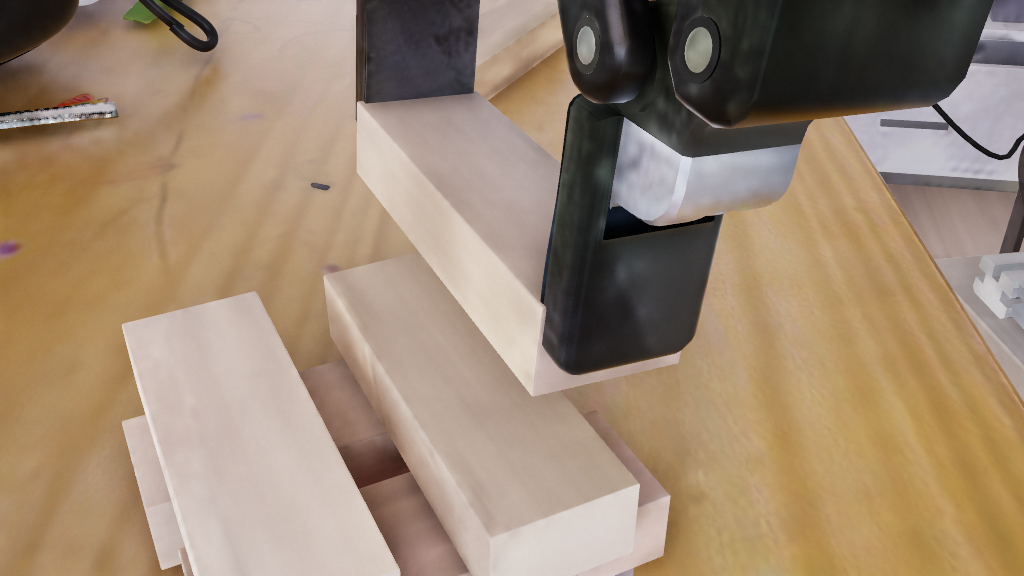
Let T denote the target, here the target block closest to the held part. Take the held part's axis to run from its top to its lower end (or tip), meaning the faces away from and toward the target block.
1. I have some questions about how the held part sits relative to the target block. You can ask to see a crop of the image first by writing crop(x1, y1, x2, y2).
crop(170, 6, 740, 576)
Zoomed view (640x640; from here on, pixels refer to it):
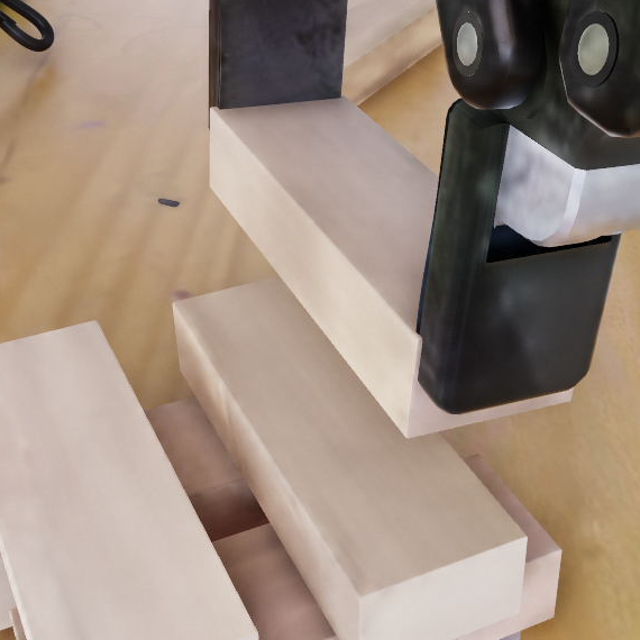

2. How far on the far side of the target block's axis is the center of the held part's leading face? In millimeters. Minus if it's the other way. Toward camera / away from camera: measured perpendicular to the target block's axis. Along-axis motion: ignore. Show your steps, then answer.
Lower end at (366, 280), target block at (325, 403)
Gap along the axis ≈ 15.4 mm
Pushed straight on, it lands at (366, 362)
Its miss has a component of 39.7 px away from the camera
Scale that way ≈ 3.86 px/mm
Offset = 39.7 / 3.86 = 10.3 mm
Final answer: 10.3

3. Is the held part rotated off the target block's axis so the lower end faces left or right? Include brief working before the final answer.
Lower end at (366, 280)
10 mm back along its center line: (371, 220)
If it were straight, that would be at (365, 221)
The difference has a component of 5.7 px right
At about 6.82 px/mm, that's 5.7 / 6.82 = 0.8 mm
Its top leans asin(0.8 / 10) = 5° that way, so its lower end points left
Final answer: left

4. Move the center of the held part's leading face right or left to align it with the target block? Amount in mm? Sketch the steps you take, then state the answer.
Lower end at (366, 280), target block at (325, 403)
Gap along the axis ≈ 15.4 mm
Pushed straight on, it lands at (366, 362)
Its miss has a component of 41.8 px right
Scale that way ≈ 6.46 px/mm
Offset = 41.8 / 6.46 = 6.5 mm
Final answer: left, 6.5 mm

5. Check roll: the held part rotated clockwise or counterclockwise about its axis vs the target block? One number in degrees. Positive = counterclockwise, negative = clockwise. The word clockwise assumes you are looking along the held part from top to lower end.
-1

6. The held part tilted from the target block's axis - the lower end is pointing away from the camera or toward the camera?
toward

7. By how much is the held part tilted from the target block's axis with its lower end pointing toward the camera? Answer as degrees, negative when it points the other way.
2

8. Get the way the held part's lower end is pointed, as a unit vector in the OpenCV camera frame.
[-0.08, 0.85, 0.52]

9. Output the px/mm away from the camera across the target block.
4.1

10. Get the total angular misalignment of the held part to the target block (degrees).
5°

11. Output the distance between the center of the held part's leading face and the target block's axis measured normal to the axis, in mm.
12.1 mm
